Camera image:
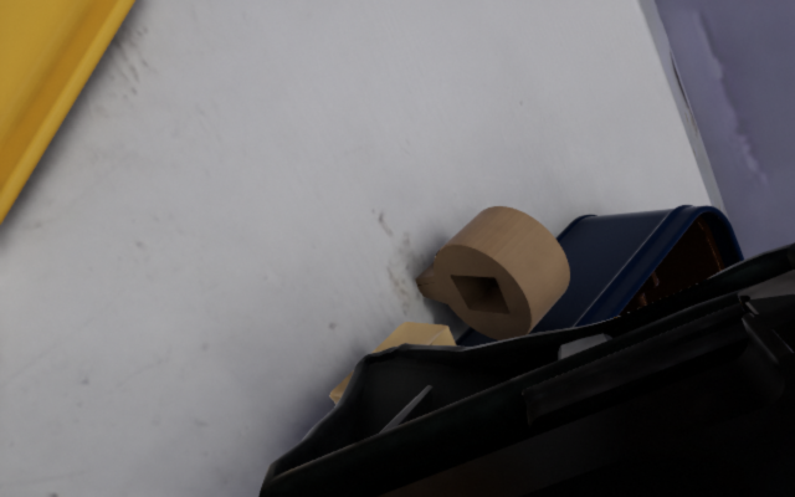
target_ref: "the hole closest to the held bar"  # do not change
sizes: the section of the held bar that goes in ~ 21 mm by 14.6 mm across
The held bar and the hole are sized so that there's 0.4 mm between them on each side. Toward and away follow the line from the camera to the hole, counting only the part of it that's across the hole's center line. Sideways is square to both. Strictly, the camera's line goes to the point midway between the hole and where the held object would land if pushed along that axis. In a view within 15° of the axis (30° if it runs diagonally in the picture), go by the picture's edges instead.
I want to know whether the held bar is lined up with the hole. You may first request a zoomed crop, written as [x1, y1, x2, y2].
[350, 220, 580, 450]
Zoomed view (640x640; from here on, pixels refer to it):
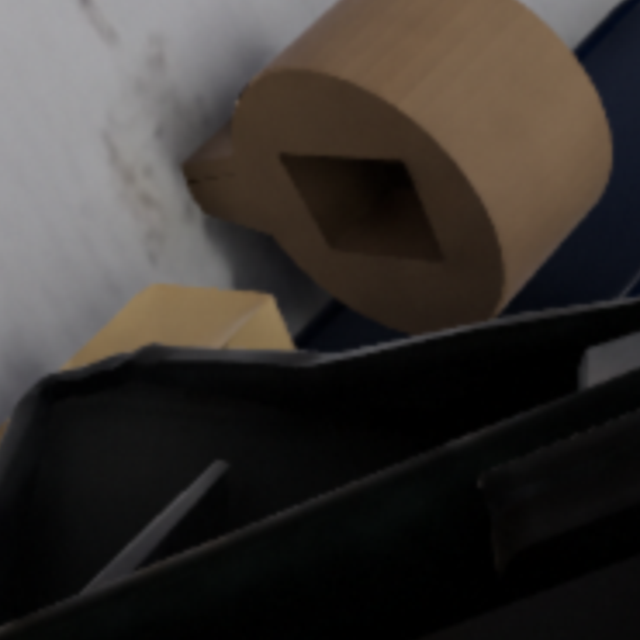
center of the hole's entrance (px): x=361, y=207
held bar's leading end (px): x=239, y=336
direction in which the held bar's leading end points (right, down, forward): [0.63, -0.56, 0.53]
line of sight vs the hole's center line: 56°
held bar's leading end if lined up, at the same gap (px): x=208, y=363
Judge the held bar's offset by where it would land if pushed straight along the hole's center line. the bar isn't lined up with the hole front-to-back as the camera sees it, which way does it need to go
back, away from the camera
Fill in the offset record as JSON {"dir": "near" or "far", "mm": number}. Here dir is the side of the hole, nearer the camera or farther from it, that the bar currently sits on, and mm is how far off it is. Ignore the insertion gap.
{"dir": "near", "mm": 9.9}
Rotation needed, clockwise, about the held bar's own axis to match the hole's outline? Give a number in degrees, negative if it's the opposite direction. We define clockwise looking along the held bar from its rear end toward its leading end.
1
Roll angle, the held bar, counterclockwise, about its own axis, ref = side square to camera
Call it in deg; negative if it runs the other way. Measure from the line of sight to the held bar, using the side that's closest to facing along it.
-33
